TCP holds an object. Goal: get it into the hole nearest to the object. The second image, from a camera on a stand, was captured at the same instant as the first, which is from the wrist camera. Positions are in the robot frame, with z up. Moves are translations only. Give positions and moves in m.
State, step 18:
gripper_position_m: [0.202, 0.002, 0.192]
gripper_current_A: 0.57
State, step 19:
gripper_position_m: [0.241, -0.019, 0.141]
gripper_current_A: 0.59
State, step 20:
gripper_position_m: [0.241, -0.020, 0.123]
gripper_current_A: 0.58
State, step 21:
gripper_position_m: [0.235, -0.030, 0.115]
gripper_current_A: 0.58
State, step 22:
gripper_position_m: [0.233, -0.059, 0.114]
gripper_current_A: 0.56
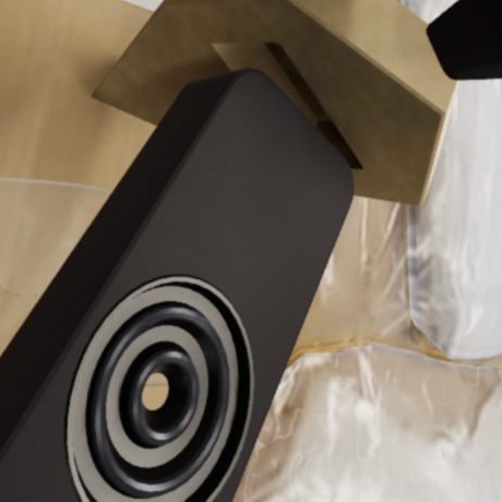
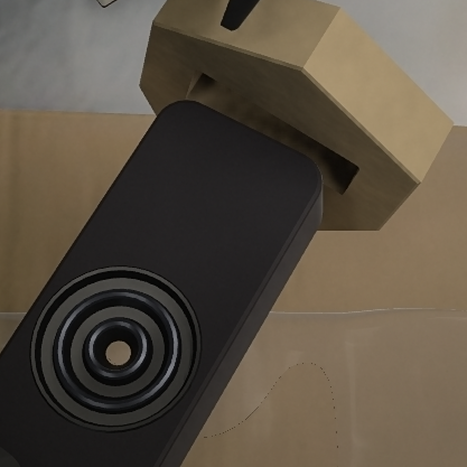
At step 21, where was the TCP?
[0.235, -0.030, 0.115]
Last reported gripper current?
0.56 A
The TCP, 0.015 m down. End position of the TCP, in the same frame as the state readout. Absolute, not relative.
[0.233, -0.059, 0.099]
